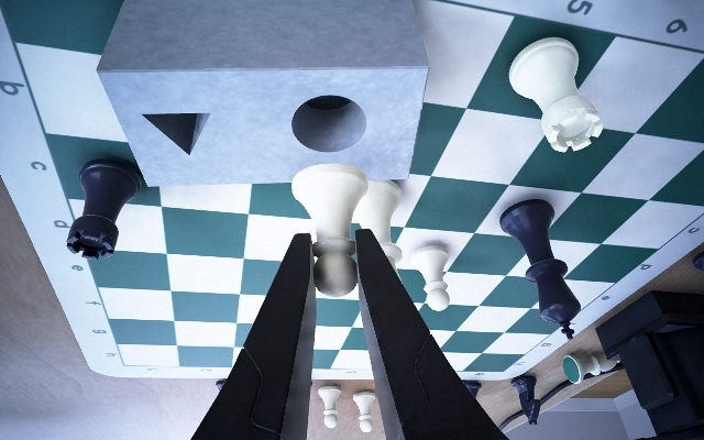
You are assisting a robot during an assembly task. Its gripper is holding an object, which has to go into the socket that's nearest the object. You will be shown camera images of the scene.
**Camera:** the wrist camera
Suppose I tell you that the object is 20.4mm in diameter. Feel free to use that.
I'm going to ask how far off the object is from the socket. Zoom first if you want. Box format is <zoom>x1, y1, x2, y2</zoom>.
<zoom>100, 0, 470, 370</zoom>
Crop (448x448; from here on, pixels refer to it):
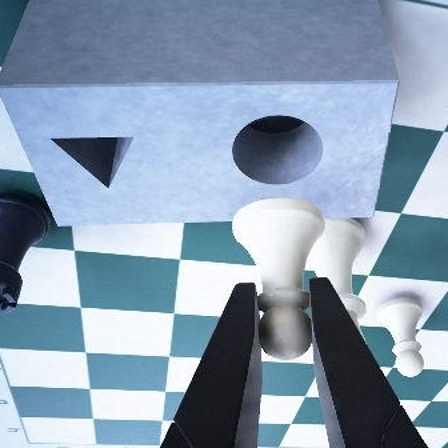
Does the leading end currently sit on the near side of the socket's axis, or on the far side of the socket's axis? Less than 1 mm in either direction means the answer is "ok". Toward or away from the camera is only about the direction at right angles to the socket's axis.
far side
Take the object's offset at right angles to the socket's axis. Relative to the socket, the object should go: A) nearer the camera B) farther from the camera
A
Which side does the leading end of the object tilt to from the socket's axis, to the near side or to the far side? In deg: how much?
14° to the near side
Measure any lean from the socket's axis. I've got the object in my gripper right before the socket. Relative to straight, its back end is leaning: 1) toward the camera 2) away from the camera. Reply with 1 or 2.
2
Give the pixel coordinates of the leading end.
(278, 218)
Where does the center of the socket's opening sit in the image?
(277, 152)
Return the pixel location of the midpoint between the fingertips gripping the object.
(278, 293)
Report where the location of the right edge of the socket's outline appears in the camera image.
(323, 149)
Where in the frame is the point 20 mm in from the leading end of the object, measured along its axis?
(283, 301)
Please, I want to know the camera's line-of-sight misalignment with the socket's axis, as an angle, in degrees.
42
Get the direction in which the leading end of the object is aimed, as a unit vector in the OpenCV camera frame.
[-0.07, -0.91, 0.40]
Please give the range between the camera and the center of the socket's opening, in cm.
14.3 cm
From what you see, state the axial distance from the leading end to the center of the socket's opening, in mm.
17
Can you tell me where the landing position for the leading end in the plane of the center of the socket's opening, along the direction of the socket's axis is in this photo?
(275, 165)
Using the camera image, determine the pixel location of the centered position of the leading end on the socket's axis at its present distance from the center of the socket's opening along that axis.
(281, 205)
